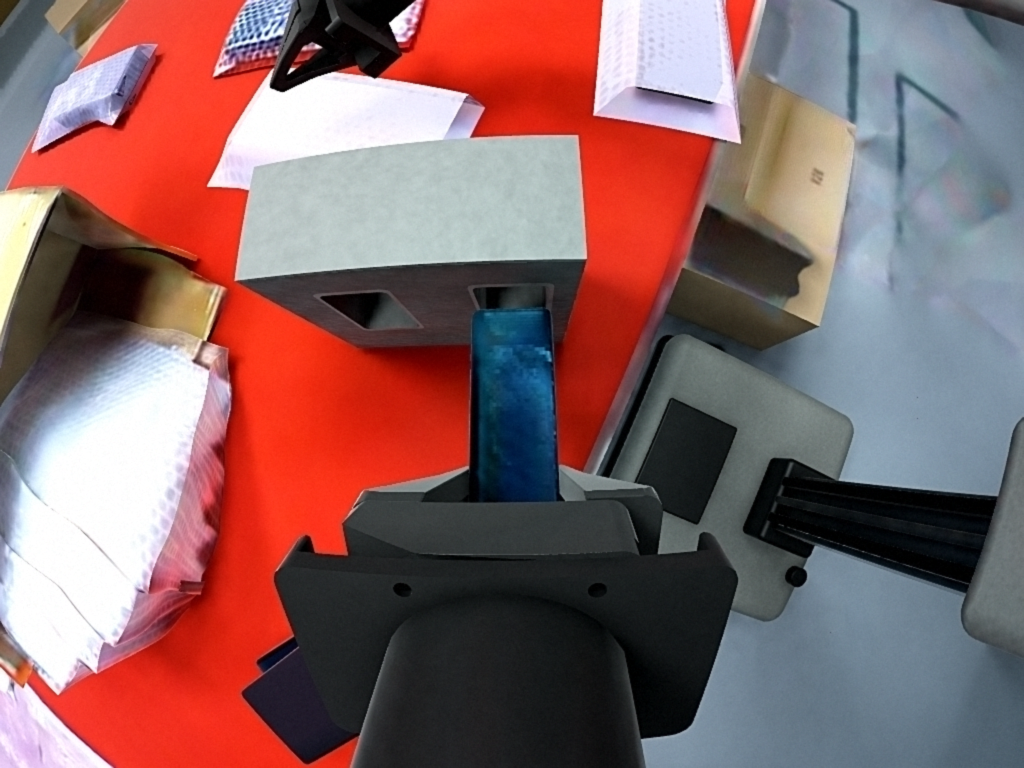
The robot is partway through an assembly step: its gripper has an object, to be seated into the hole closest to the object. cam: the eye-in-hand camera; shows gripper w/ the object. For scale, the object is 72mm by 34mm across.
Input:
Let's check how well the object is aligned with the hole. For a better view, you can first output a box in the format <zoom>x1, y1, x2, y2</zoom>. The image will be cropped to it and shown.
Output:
<zoom>330, 190, 710, 570</zoom>
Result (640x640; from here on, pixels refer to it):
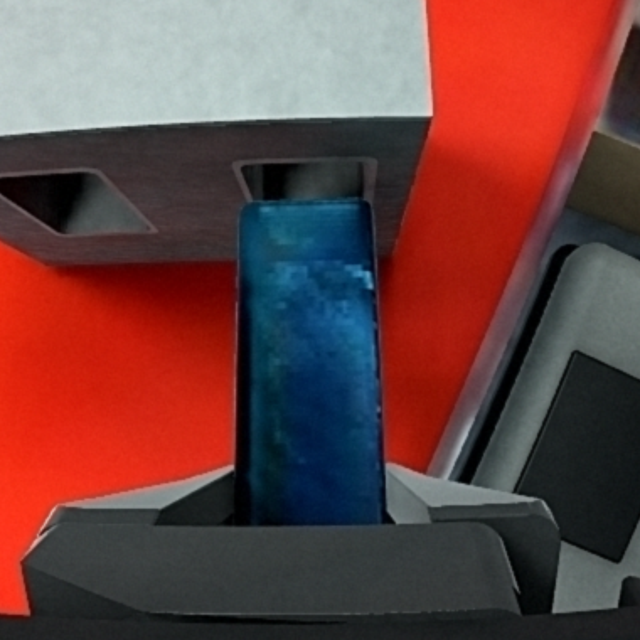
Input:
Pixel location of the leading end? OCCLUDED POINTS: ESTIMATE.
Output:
(311, 256)
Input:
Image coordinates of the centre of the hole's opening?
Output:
(309, 198)
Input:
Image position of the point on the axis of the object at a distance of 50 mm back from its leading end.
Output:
(313, 425)
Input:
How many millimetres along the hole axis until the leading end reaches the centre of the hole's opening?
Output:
20.6 mm
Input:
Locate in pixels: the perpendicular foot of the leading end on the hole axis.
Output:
(310, 264)
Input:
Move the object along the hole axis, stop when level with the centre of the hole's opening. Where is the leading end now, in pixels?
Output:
(310, 187)
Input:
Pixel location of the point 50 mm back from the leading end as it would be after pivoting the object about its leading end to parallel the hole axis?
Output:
(313, 431)
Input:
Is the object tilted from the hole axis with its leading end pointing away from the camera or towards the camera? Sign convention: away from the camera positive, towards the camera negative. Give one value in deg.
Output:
15
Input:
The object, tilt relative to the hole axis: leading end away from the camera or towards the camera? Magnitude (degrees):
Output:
away, 15 degrees
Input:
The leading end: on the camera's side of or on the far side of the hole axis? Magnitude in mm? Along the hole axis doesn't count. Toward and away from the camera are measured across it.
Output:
camera's side, 12.6 mm
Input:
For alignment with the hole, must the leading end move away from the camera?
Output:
yes
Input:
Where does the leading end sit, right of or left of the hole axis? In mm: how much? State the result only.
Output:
right, 0.1 mm
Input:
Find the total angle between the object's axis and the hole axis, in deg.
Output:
15 degrees
